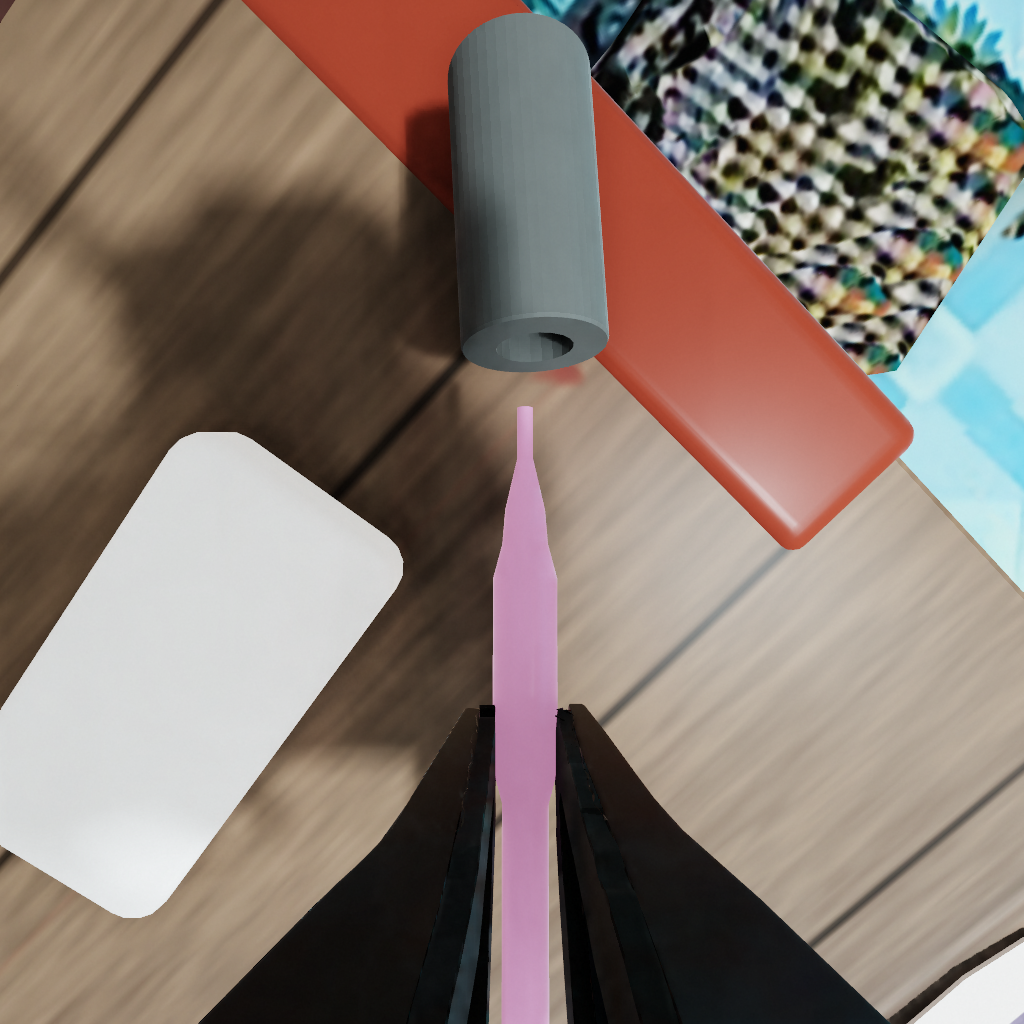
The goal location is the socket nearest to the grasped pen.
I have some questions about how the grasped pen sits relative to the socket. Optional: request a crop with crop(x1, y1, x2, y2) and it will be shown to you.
crop(320, 280, 690, 650)
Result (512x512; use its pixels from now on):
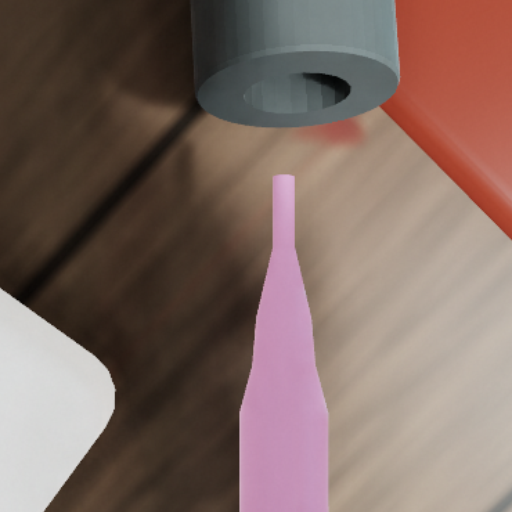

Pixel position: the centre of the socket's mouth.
[297, 94]

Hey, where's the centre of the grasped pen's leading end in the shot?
[283, 177]

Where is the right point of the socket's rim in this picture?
[351, 90]

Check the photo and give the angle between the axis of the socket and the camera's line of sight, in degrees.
69.2

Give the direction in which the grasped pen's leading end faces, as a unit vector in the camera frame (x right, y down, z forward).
[0.00, -1.00, 0.05]

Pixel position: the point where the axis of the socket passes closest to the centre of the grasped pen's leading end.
[301, 165]

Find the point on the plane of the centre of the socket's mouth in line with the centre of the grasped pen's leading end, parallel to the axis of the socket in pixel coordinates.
[279, 109]

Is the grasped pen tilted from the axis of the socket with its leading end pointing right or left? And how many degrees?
3.2° right

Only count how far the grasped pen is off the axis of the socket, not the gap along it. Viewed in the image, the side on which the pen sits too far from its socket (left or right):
Left

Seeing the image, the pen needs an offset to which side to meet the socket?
The right

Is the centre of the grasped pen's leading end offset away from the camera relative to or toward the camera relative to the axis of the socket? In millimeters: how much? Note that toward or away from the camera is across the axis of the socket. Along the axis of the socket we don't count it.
5 mm away

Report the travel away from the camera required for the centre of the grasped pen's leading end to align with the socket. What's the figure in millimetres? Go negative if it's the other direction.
-5
